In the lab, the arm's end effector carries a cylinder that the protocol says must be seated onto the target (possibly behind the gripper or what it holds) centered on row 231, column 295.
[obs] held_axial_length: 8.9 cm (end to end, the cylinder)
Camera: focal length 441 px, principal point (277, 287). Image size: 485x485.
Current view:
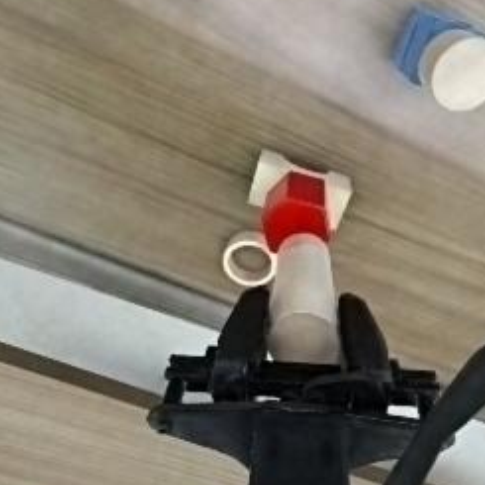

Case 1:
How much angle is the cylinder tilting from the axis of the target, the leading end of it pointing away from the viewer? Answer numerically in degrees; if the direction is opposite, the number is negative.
9

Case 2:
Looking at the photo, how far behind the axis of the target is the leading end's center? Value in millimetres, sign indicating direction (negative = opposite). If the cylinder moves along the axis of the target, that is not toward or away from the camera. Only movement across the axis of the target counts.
13.7

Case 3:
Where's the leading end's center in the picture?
(303, 256)

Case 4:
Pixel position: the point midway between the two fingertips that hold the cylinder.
(302, 307)

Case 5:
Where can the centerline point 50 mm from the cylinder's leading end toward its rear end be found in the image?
(301, 297)

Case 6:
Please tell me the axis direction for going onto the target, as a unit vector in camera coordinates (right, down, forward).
[0.07, -0.58, 0.81]

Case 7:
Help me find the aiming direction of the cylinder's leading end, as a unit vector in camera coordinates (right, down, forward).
[0.07, -0.45, 0.89]

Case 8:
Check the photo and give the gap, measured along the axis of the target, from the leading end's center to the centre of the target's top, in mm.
4.8 mm

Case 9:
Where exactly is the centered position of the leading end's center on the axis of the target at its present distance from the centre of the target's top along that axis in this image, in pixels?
(295, 235)

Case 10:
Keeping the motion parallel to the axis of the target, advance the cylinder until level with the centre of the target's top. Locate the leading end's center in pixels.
(303, 252)
